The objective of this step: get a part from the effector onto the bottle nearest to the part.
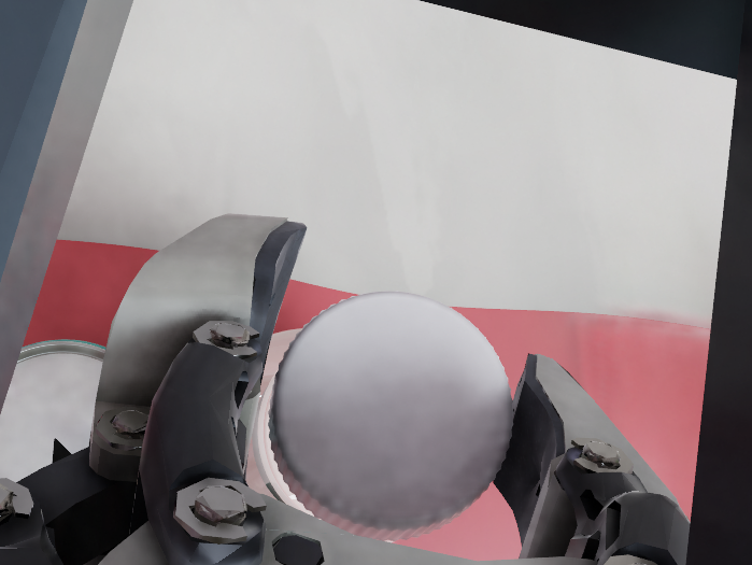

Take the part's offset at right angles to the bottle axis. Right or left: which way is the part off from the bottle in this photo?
It's off to the left.
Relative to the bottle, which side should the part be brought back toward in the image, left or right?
Right
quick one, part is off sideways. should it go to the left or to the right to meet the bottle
to the right
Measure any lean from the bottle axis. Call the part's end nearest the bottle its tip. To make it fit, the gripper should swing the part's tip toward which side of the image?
Left
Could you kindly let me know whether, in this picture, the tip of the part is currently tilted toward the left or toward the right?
The tip is tilted toward the right.
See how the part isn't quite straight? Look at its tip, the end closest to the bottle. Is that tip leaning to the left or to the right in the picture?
Right
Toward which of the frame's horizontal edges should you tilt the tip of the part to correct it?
Toward the top edge
